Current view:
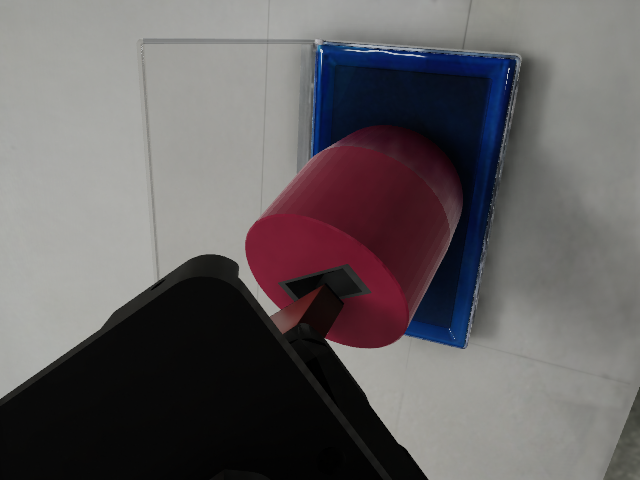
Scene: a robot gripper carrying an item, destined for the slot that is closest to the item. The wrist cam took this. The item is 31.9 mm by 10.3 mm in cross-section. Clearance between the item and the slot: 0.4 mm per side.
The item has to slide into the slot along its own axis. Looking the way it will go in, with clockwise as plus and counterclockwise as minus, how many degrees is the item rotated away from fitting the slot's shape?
-7.1°
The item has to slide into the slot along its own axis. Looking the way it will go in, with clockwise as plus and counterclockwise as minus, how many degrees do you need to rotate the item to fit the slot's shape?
+7.1°
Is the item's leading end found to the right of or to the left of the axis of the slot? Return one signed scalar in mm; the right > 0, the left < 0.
-0.2
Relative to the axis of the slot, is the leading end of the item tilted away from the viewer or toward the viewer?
Away
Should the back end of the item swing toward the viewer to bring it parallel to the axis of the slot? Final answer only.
No
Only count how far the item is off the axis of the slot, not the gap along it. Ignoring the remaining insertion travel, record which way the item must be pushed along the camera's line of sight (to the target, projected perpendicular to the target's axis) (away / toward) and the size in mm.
Toward, 7.5 mm
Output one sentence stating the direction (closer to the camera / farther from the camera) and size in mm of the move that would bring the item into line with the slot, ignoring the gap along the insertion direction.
Move it 7.5 mm closer to the camera.
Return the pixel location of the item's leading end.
[305, 310]
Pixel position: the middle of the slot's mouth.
[321, 287]
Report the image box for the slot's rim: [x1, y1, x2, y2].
[284, 268, 362, 304]
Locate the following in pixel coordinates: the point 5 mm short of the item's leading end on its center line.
[299, 318]
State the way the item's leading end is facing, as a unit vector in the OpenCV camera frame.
[0.38, -0.49, 0.79]
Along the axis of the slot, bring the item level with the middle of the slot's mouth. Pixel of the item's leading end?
[315, 296]
